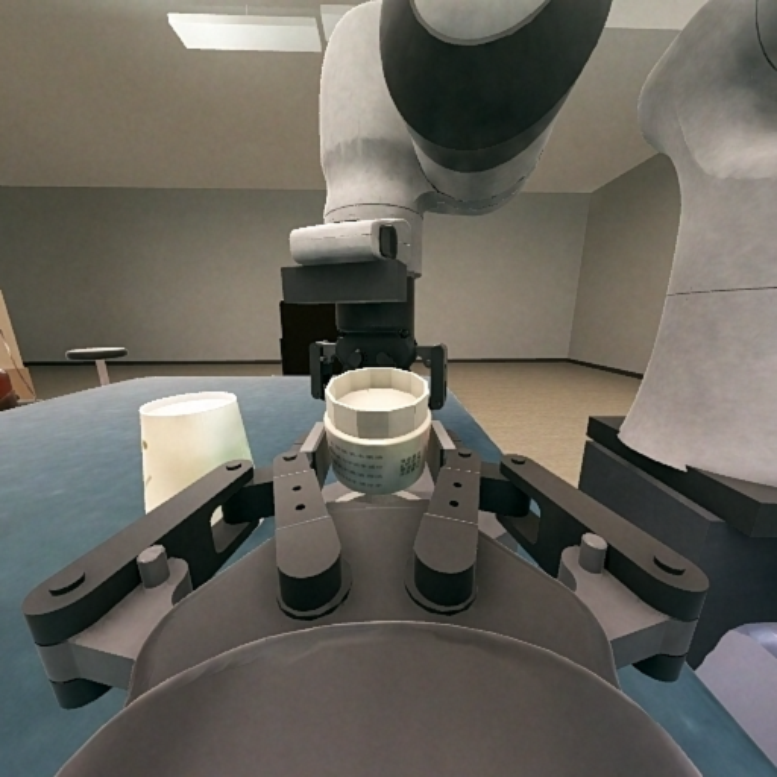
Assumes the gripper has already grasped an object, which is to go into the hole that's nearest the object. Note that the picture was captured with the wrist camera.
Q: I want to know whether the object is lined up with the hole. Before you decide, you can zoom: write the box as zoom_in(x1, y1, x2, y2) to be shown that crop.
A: zoom_in(240, 270, 560, 590)
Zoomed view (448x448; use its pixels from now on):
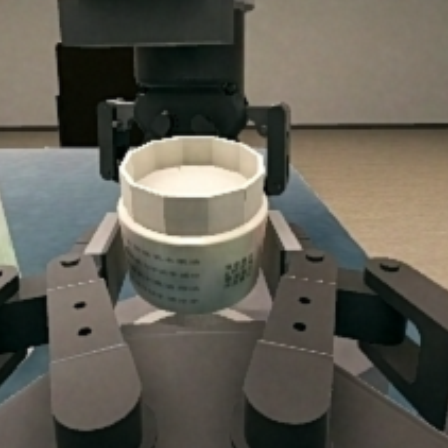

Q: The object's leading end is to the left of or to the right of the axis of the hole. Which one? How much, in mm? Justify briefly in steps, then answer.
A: Leading end at (194, 267), hole at (193, 351)
Gap along the axis ≈ 36.2 mm
Pushed straight in, it lands at (195, 351)
Its miss has a component of 1.6 px to the right
Scale that way ≈ 2.51 px/mm
Offset = 1.6 / 2.51 = 0.6 mm
Answer: 0.6 mm right

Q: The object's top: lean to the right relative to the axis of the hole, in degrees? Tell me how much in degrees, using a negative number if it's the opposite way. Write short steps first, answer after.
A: Leading end at (194, 267)
30 mm back along its center line: (193, 198)
If it were straight, that would be at (193, 191)
The difference has a component of 0.4 px to the left
At about 2.83 px/mm, that's 0.4 / 2.83 = 0.1 mm
Its top leans asin(0.1 / 30) = 0° that way
Answer: 0

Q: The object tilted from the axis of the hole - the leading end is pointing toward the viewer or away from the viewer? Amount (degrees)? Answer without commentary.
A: 12° away
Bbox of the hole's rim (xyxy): [125, 311, 261, 405]
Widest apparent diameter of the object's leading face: 130 px
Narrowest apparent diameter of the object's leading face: 85 px
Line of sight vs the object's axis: 51°
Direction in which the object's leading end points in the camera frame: [0.00, 0.90, 0.43]
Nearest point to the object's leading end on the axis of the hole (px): (192, 267)
